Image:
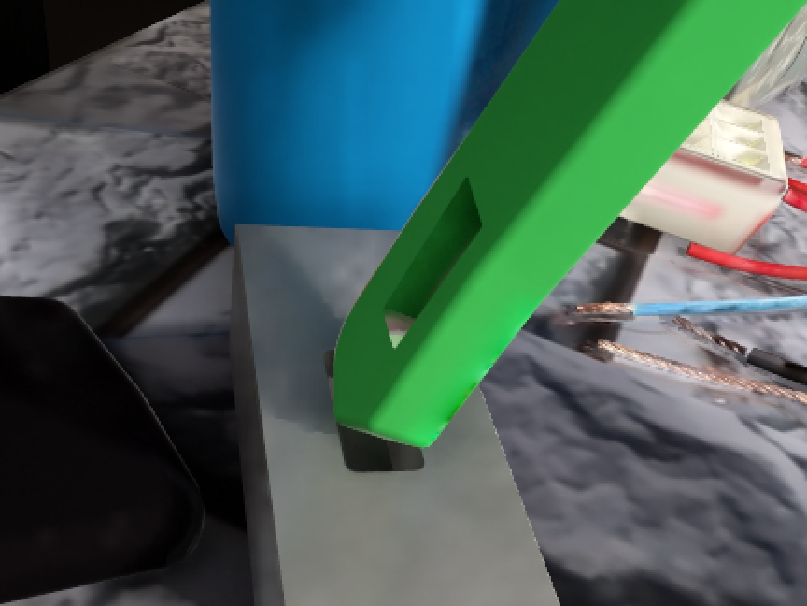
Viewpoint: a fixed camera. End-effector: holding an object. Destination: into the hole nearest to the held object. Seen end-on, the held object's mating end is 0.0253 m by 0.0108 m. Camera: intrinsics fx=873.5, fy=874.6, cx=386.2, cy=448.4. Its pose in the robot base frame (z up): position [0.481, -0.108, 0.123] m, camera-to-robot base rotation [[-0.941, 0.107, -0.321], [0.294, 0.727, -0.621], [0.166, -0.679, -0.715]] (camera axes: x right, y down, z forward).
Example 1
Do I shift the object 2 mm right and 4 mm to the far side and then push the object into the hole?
Not yet. Swing the object's upper end 20° left and 5° to the near side, pivoting on its bottom. Twist it 4° counterclockwise, as seen from its upper end. Then make that move, and push it straight in.

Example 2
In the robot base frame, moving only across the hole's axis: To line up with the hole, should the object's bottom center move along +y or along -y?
-y

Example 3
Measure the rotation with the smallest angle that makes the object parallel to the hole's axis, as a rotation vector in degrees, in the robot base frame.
[4, 20, 0]

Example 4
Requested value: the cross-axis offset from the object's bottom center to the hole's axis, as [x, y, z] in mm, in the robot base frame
[-3.1, -3.0, 0.0]

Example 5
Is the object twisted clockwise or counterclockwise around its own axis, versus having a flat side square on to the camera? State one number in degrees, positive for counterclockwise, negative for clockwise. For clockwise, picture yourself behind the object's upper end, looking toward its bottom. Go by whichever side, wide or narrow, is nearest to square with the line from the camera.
30

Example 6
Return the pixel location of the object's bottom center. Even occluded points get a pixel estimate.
(359, 410)

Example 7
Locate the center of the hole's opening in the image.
(371, 406)

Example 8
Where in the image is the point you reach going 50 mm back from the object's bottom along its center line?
(572, 128)

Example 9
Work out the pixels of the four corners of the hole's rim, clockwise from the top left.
(321, 349), (392, 350), (427, 470), (346, 472)

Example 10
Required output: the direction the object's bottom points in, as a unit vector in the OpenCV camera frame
[-0.51, 0.62, 0.60]

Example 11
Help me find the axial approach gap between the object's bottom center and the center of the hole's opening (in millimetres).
3 mm

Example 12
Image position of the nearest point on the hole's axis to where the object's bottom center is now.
(374, 394)

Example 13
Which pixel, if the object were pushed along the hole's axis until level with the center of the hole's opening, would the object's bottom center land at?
(357, 422)

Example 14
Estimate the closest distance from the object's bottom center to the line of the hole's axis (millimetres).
4 mm
